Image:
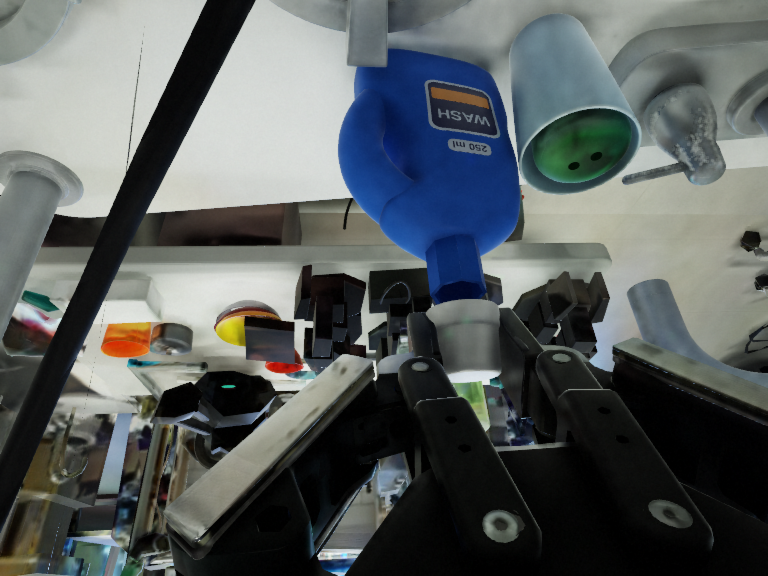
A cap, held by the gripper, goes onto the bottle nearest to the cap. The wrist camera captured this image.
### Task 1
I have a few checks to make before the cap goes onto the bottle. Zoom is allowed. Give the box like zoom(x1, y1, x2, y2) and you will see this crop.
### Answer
zoom(390, 250, 540, 400)
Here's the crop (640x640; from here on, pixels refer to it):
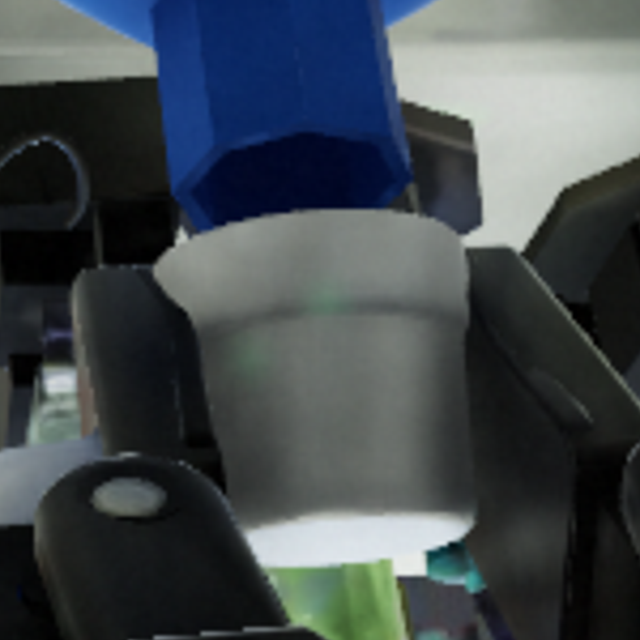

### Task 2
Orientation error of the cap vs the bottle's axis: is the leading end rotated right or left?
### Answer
Right

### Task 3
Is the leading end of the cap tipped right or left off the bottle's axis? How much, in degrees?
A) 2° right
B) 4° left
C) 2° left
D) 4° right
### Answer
A

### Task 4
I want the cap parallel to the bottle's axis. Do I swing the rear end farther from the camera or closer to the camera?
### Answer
Closer

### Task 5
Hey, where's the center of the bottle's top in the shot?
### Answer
(292, 185)

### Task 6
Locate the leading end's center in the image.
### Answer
(305, 261)

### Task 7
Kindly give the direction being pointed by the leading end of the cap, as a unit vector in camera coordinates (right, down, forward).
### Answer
[-0.05, -0.93, 0.37]

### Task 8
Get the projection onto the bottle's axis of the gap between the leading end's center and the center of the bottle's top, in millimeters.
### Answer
7 mm

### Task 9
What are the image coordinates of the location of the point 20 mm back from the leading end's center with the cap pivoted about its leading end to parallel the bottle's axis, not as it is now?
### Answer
(339, 491)

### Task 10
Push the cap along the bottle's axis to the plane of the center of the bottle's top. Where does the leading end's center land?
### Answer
(293, 185)

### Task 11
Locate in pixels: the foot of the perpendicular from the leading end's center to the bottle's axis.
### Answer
(304, 262)
